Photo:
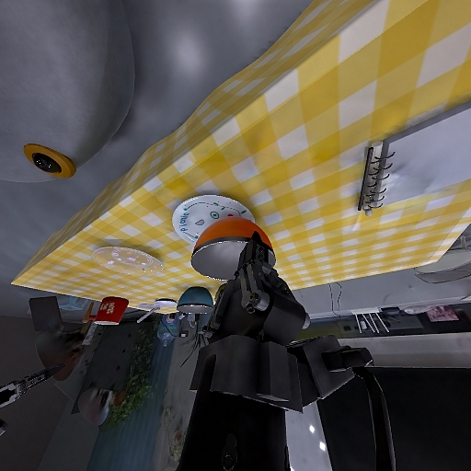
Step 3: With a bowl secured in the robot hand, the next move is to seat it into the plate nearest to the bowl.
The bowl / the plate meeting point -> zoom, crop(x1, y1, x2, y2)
crop(140, 150, 340, 350)
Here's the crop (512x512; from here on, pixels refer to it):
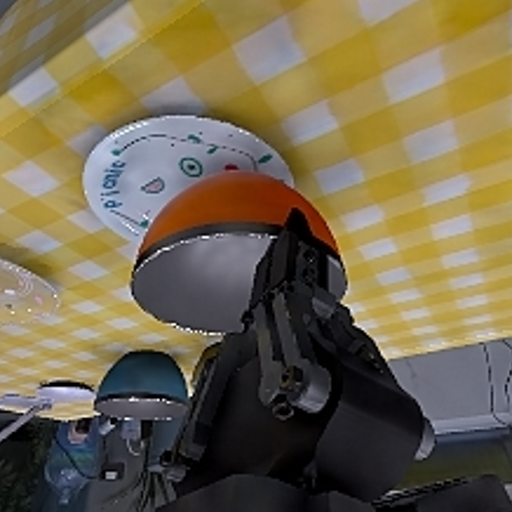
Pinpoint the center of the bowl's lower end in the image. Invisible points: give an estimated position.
[238, 204]
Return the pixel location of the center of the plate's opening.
[191, 201]
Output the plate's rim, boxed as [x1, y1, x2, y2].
[95, 128, 283, 251]
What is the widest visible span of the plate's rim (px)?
188
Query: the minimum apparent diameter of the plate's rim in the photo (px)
122
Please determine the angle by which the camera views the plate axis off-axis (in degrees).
50
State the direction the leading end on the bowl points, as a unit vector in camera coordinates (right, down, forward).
[-0.02, -0.79, 0.61]
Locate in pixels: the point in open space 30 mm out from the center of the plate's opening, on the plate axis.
[188, 237]
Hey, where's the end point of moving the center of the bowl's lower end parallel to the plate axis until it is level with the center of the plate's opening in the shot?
[238, 200]
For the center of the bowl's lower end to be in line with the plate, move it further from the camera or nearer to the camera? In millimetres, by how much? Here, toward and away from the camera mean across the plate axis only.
Can't tell exactly from this view: somewhere between 5 mm nearer and 6 mm further. A closer look or another angle would help.
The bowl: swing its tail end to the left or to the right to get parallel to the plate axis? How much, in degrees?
0°
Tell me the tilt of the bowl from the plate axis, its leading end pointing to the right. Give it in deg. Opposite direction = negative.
0
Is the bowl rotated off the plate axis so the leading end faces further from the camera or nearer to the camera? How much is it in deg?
0°
